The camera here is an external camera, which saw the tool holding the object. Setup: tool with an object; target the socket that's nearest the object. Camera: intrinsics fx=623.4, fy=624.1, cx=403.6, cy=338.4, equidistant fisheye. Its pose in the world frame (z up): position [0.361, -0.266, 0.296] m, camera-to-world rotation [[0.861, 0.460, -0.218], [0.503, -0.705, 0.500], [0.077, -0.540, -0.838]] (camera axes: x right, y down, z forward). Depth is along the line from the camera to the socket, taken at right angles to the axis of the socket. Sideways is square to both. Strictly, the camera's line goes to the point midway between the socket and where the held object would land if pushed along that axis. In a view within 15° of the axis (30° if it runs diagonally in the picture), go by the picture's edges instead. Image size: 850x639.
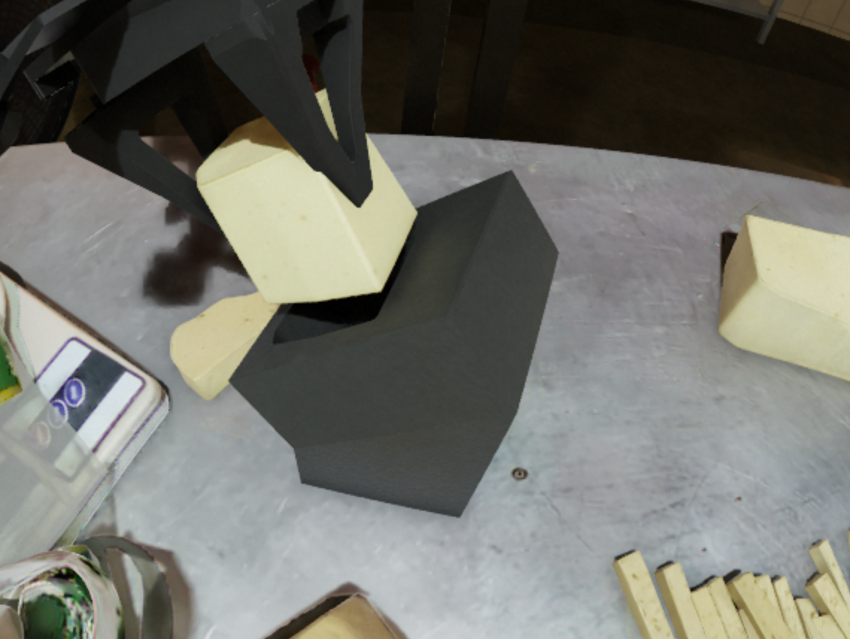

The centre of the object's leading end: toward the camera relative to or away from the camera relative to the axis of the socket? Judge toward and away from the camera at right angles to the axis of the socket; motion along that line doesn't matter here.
Away
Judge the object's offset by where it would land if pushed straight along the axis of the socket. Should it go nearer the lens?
Yes
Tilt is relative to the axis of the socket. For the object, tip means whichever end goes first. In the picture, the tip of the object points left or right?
left
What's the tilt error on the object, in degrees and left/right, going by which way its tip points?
6° left
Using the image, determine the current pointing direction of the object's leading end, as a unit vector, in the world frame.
[0.57, -0.02, -0.82]
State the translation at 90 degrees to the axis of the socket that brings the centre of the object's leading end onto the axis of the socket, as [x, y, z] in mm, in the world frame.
[-0.8, -8.1, -0.7]
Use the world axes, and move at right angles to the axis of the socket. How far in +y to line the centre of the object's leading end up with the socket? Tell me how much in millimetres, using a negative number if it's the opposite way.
-8
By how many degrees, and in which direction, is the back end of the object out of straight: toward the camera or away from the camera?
7°, toward the camera
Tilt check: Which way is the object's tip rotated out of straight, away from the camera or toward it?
The tip is rotated 7° away from the camera.
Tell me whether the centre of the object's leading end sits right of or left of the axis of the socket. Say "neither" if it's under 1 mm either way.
Right
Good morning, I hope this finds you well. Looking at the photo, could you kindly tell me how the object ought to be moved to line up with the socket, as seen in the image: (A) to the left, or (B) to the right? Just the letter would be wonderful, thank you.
A
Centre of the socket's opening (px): (338, 295)
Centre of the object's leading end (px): (337, 263)
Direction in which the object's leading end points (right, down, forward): [0.42, 0.72, 0.55]
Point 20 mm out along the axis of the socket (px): (307, 257)
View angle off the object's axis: 66°
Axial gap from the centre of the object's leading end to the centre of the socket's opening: 9 mm
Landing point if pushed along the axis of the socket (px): (351, 281)
